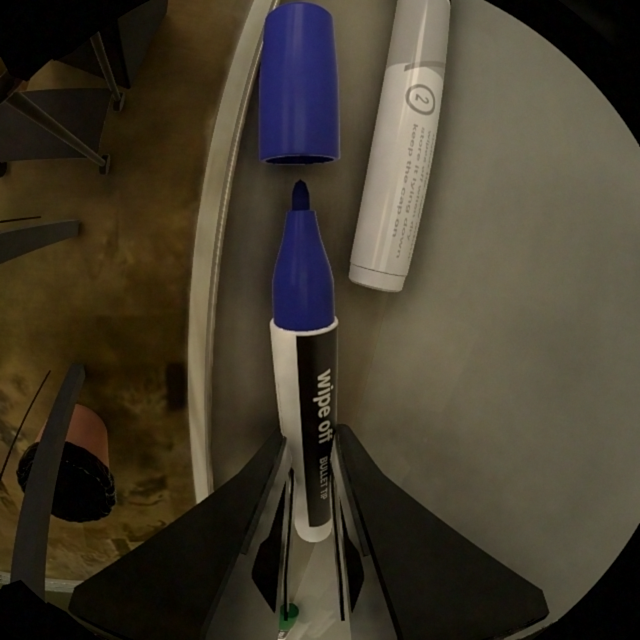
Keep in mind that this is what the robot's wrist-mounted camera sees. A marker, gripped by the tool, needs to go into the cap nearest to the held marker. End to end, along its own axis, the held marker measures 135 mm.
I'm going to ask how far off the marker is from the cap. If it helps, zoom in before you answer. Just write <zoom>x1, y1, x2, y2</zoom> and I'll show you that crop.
<zoom>210, 140, 370, 300</zoom>
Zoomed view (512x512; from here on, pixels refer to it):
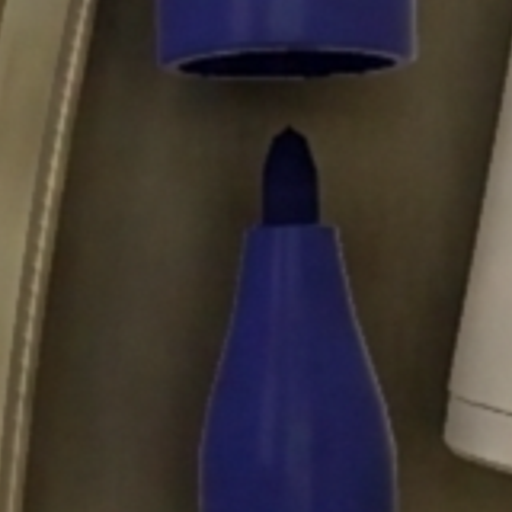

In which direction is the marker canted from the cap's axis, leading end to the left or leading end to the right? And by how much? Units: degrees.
0°
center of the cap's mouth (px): (286,64)
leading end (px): (288,125)
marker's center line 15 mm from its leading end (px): (293,327)
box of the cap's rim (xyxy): [177, 49, 395, 76]
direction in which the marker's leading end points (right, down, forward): [-0.01, -0.93, -0.37]
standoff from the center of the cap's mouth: 4.4 mm
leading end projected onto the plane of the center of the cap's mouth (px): (287,67)
